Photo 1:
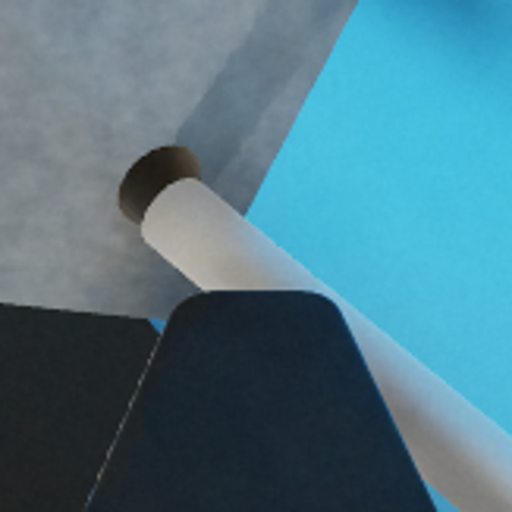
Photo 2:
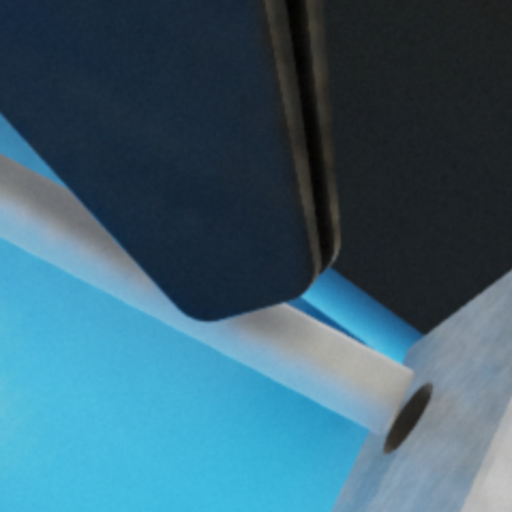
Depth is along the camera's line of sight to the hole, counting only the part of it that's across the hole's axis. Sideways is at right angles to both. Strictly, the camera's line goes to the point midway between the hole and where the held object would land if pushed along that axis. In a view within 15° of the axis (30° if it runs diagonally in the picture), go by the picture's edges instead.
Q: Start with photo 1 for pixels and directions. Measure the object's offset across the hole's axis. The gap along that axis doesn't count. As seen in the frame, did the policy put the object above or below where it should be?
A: Below
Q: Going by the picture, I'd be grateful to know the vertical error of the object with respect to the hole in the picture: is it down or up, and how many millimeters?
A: Down, 0.7 mm
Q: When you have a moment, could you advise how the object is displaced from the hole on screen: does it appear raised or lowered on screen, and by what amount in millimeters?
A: Lowered, 0.7 mm
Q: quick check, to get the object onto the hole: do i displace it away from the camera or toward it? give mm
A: toward the camera, 1.7 mm
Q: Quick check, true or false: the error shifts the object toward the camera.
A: False
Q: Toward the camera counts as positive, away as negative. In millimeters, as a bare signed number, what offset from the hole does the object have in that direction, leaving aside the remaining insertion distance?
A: -1.7
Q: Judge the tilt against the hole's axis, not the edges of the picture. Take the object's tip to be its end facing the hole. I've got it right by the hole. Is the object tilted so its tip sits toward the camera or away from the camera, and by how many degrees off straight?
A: Tip toward the camera, 13.3°
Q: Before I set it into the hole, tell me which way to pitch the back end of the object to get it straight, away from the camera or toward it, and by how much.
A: Toward the camera by 13.3°
